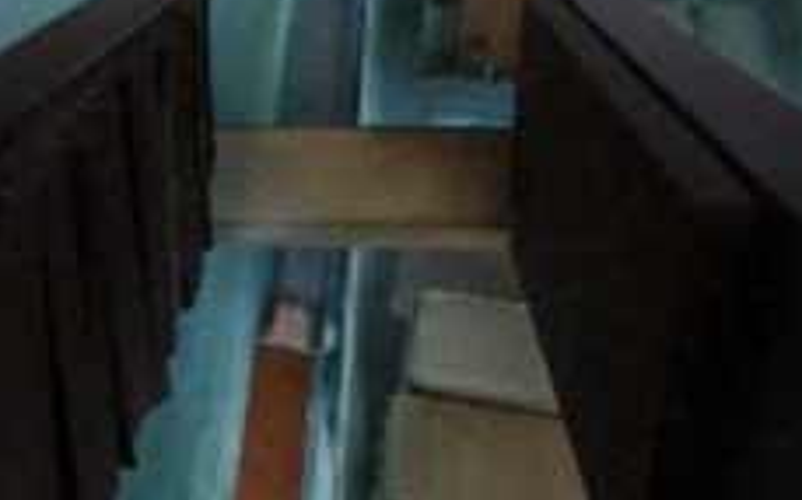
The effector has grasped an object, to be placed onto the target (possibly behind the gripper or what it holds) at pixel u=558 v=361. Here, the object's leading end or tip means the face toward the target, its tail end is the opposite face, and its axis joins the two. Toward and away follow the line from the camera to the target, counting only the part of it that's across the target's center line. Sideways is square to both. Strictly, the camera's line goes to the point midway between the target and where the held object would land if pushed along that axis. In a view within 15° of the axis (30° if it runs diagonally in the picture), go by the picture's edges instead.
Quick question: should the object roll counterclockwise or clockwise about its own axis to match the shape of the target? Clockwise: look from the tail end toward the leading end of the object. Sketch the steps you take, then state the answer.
Across its leading end, its midline runs from [217, 195] to [505, 198]
Matched to the target, that would run from [221, 175] to [505, 219]
So it's rolled about 9° counterclockwise
Answer: clockwise
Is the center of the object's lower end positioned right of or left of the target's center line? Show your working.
Leading end at [360, 197], target at [558, 361]
Gap along the axis ≈ 7.3 mm
Pushed straight on, it lands at [360, 220]
Its miss has a component of 233.1 px left
Scale that way ≈ 8.81 px/mm
Offset = 233.1 / 8.81 = 26.5 mm
Answer: left
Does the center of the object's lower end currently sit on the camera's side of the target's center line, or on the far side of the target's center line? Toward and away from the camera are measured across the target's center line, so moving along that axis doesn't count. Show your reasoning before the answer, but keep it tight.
Leading end at [360, 197], target at [558, 361]
Gap along the axis ≈ 7.3 mm
Pushed straight on, it lands at [360, 220]
Its miss has a component of 56.1 px away from the camera
Scale that way ≈ 8.28 px/mm
Offset = 56.1 / 8.28 = 6.8 mm
Answer: far side
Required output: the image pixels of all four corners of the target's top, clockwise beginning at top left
[415, 284], [710, 333], [718, 446], [402, 388]
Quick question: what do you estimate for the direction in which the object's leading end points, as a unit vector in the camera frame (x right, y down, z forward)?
[0.03, 0.51, 0.86]
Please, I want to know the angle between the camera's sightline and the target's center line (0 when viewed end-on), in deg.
18
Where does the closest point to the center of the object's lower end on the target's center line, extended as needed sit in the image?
[573, 346]
